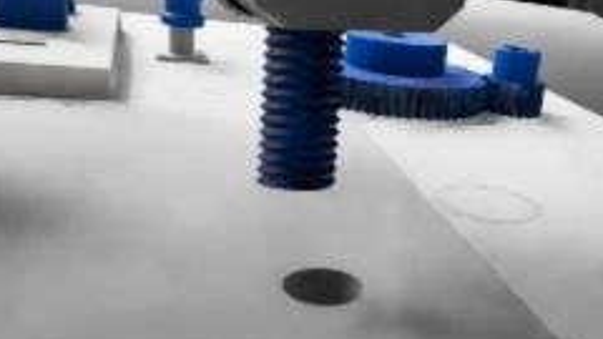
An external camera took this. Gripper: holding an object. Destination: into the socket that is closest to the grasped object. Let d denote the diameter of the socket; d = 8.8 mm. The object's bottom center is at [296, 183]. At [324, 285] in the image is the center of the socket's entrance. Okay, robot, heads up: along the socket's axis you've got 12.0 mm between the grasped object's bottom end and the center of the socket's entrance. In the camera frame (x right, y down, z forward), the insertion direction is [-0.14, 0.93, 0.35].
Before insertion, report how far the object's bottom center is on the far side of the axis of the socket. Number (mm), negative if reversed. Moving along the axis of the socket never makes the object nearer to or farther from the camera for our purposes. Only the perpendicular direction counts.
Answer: -1
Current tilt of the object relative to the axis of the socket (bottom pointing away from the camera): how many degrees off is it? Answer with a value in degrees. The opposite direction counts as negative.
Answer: -7
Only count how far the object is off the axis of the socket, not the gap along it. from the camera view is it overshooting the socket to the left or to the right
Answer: to the left
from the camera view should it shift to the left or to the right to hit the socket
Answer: to the right
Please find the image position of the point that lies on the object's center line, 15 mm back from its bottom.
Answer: [305, 37]
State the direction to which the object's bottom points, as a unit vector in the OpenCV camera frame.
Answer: [-0.12, 0.97, 0.23]
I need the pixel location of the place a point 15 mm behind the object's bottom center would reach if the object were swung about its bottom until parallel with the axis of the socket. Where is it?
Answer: [305, 38]
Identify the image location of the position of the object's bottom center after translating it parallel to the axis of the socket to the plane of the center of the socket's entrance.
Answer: [289, 285]
